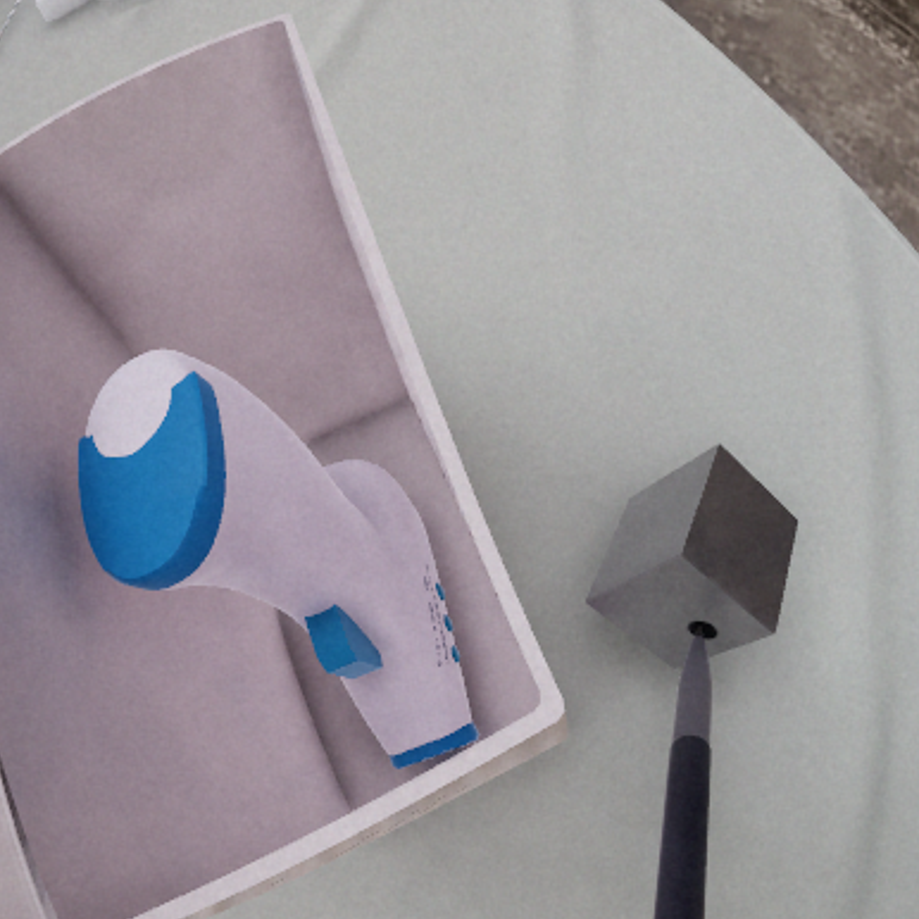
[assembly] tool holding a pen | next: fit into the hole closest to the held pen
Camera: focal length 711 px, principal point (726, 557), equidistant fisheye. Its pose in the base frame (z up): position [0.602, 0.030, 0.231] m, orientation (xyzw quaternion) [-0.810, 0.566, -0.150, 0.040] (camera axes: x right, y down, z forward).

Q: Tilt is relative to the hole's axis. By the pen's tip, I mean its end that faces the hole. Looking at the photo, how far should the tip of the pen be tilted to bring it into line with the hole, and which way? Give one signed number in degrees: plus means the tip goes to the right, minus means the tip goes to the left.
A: 7°
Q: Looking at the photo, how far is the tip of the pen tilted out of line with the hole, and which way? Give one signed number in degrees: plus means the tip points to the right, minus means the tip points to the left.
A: -7°
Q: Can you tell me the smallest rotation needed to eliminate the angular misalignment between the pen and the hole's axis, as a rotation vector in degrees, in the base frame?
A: [-2, -19, -4]
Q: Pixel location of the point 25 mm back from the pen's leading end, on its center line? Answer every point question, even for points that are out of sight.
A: (694, 695)
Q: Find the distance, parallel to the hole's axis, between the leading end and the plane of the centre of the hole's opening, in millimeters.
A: 3.0 mm
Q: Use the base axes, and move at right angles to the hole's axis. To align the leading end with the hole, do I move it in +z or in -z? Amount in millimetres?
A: 4.3 mm -z
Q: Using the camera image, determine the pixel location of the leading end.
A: (699, 628)
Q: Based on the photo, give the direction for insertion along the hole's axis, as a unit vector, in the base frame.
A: [0.92, 0.00, -0.40]
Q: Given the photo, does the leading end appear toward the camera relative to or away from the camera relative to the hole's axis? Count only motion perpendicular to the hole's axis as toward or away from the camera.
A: toward
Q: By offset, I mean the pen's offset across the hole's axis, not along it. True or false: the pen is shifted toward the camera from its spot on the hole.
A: True
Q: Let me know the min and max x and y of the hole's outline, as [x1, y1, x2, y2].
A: [688, 621, 716, 639]
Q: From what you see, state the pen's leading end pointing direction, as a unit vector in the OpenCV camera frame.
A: [0.02, -0.53, 0.85]
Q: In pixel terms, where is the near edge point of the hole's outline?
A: (704, 622)
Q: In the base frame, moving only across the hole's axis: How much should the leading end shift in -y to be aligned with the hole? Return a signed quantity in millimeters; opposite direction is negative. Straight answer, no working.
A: 1.6
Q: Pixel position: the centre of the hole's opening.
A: (702, 630)
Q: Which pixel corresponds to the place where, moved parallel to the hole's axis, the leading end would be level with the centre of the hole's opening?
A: (702, 619)
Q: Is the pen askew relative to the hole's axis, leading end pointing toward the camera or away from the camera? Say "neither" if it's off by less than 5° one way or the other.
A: away
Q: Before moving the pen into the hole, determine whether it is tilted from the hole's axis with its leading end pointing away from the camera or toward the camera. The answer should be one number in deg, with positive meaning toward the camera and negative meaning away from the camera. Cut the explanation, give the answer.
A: -18
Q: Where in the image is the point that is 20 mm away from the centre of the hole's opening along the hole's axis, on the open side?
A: (684, 694)
